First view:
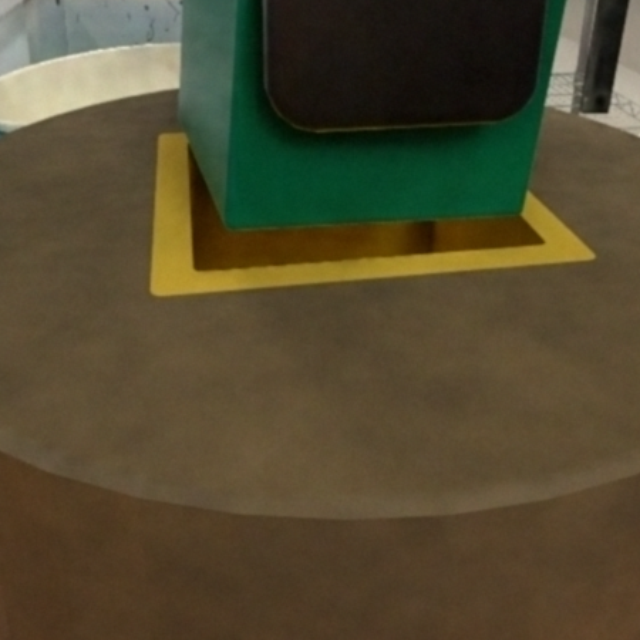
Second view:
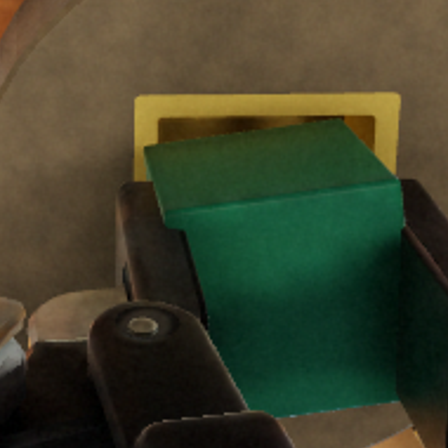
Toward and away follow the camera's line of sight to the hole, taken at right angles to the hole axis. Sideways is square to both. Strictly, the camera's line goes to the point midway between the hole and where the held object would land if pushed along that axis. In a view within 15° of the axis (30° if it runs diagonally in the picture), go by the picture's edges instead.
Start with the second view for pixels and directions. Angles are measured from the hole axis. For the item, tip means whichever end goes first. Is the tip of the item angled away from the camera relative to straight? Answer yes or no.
yes

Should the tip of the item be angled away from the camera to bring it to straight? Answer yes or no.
no

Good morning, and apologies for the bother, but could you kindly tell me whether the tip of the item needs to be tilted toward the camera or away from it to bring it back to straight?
Toward

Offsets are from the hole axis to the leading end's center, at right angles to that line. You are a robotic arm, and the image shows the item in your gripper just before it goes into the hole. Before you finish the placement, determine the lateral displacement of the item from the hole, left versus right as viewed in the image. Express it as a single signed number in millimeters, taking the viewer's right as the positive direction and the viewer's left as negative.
-1.9 mm

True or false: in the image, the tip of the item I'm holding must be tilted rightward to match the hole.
True

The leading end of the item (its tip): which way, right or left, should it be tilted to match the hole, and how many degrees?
Right, 2°

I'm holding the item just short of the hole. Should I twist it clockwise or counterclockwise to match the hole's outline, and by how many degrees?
Clockwise, 7 degrees.

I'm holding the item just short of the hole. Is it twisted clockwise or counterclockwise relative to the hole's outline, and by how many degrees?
Counterclockwise, 7 degrees.

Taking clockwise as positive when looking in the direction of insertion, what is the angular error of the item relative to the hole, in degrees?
-7°
